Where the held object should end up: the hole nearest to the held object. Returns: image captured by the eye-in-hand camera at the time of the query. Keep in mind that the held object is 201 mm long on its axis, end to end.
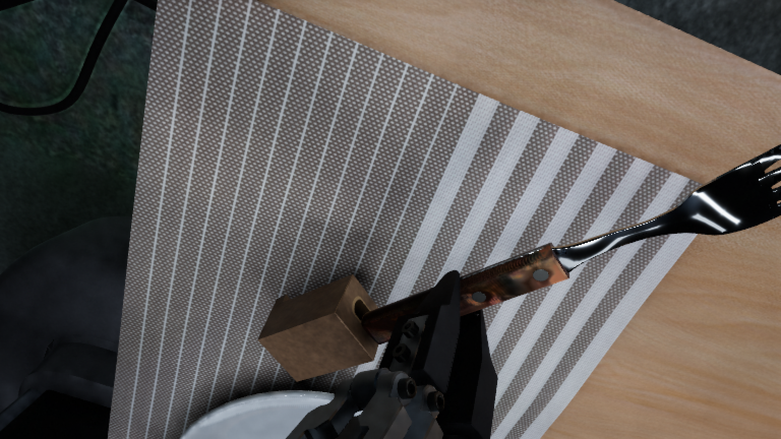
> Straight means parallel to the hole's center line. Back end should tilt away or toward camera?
away
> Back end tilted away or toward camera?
toward
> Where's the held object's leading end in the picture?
(370, 329)
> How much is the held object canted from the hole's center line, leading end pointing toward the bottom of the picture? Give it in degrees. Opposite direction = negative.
2
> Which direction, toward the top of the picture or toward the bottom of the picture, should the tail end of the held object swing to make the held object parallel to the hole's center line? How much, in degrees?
2° down
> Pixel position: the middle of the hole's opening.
(365, 315)
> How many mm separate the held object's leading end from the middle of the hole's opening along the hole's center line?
0.8 mm
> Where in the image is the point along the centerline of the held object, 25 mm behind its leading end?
(408, 315)
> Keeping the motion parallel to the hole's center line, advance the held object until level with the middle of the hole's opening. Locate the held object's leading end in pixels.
(369, 329)
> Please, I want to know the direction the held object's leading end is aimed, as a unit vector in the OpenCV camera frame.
[-0.77, 0.41, 0.49]
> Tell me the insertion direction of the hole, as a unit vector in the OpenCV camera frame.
[-0.82, 0.37, 0.42]
